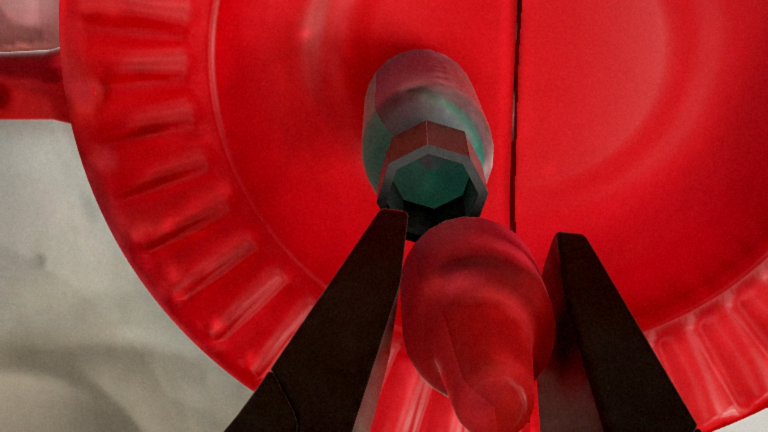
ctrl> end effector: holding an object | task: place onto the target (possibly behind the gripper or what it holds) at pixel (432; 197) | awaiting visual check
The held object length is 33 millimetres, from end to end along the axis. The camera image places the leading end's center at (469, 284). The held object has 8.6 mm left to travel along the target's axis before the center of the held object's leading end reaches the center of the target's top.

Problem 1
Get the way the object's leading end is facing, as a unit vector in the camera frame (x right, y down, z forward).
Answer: [0.05, -0.32, 0.95]
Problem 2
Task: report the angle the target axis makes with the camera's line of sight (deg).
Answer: 21°
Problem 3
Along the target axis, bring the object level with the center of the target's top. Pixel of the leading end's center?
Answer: (465, 259)
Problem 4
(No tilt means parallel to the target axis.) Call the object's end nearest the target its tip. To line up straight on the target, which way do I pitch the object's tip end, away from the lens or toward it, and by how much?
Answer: Toward the lens, 4°
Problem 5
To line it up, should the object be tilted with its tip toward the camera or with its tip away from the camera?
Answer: Tilt it 4° with its tip toward the camera.
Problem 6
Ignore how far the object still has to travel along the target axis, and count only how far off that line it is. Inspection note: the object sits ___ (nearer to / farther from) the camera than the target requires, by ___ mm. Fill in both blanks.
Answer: Farther from, 11 mm
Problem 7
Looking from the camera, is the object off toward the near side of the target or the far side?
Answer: Far side
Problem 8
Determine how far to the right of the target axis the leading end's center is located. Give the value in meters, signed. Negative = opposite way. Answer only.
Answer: 0.004
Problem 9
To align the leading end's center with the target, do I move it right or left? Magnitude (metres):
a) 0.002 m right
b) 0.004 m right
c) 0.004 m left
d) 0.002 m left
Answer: c
